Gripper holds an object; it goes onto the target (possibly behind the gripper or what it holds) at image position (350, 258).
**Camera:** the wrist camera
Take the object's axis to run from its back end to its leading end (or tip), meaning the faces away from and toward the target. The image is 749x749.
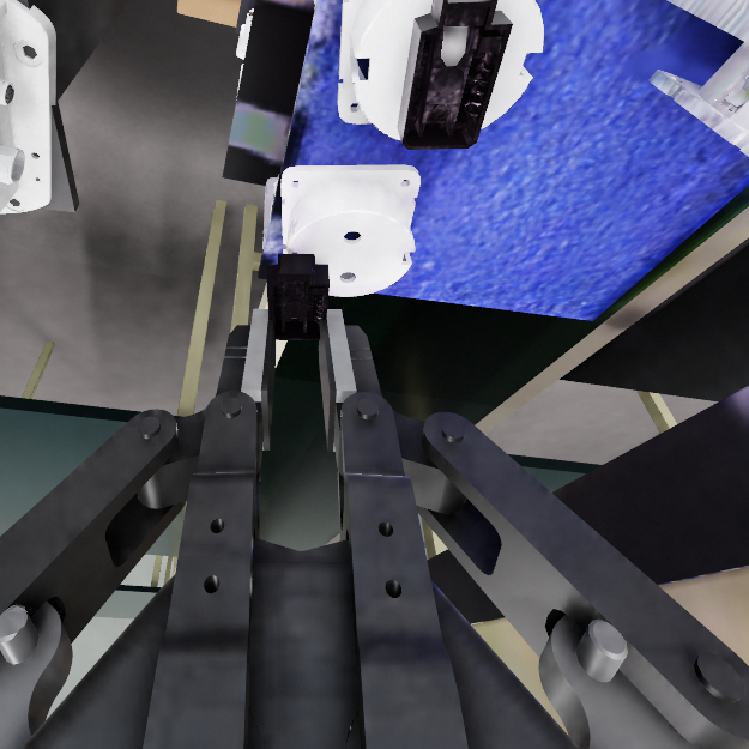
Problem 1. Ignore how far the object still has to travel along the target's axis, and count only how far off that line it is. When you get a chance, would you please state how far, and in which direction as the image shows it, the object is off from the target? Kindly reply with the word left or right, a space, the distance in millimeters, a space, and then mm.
left 17.1 mm
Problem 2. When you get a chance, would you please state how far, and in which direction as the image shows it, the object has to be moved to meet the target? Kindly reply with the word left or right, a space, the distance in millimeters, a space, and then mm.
right 17.1 mm
